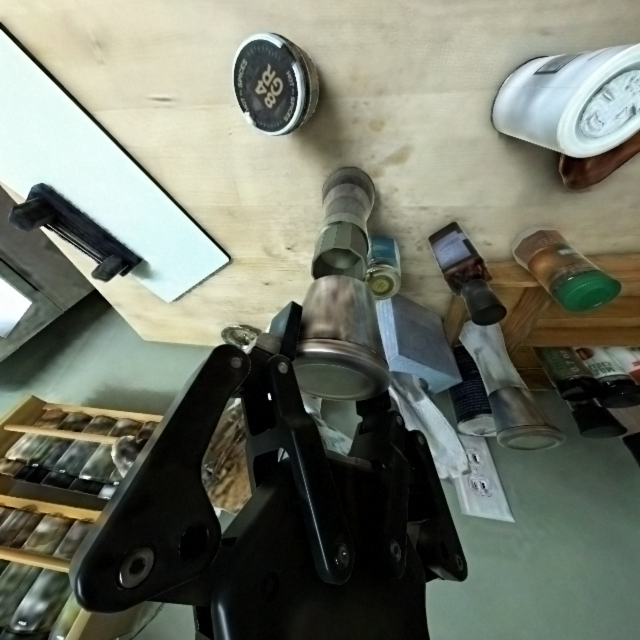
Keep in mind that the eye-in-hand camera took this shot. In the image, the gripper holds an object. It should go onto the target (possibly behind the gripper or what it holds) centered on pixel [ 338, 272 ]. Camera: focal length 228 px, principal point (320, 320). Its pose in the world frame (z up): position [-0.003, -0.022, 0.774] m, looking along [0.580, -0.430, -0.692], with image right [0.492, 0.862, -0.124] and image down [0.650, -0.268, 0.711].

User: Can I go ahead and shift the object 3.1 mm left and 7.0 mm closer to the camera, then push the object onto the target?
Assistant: No. Tilt the object's back end 7.3° closer to the camera, pivoting on its leading end. Then make that move, and push it straight on.
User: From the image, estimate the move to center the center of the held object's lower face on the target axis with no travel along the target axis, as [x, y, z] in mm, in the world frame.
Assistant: [-7.6, 0.9, 0.0]
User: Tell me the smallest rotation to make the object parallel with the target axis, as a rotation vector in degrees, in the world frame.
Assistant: [-4, -6, 0]
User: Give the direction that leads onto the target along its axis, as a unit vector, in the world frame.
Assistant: [0.00, 0.00, -1.00]
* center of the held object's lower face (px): (339, 300)
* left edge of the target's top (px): (310, 269)
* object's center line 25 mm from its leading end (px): (336, 329)
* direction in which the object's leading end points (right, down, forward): [0.14, -0.79, 0.59]
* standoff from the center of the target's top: 24.3 mm
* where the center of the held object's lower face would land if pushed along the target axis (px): (341, 280)
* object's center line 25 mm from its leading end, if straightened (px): (337, 326)
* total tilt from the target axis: 7.4°
